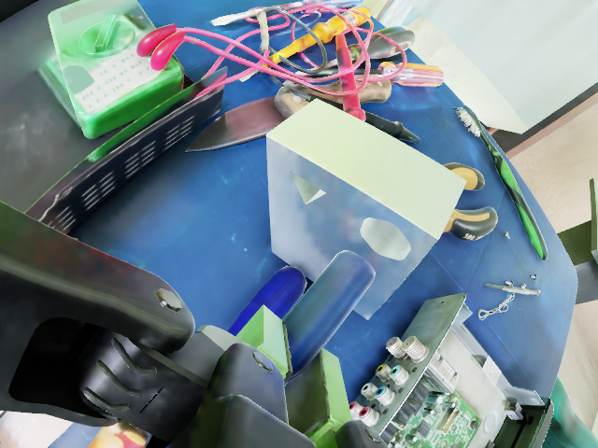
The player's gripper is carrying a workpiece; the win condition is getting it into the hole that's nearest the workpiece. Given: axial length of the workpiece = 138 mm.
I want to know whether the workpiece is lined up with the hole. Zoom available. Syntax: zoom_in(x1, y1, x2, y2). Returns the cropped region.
zoom_in(260, 160, 460, 360)
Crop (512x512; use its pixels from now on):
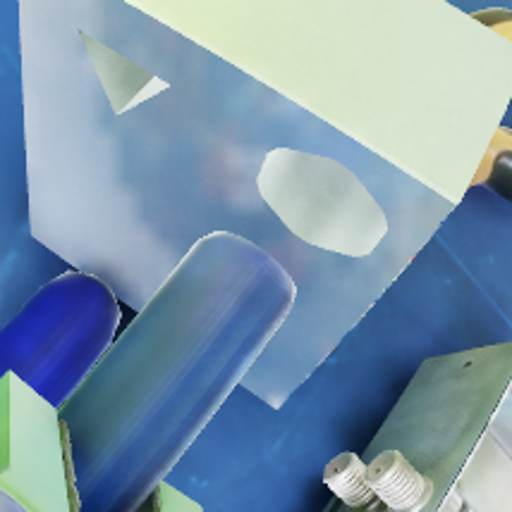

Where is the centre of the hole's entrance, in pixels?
(320, 204)

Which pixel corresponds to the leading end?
(256, 260)

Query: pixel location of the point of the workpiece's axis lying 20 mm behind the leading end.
(164, 380)

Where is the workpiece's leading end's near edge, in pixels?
(267, 243)

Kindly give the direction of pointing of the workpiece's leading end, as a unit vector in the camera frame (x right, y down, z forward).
[0.63, -0.71, 0.33]

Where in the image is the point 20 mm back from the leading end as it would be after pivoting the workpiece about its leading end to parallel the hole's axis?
(168, 377)

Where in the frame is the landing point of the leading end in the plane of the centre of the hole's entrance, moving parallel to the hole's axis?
(293, 209)

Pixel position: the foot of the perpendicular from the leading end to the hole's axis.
(282, 257)

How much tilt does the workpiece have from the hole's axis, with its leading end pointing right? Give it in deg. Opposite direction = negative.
1

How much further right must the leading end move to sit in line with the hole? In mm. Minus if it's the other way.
3

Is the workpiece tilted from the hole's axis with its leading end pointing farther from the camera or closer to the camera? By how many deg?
8 deg closer

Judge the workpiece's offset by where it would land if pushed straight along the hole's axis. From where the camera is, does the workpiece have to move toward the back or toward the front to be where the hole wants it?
front
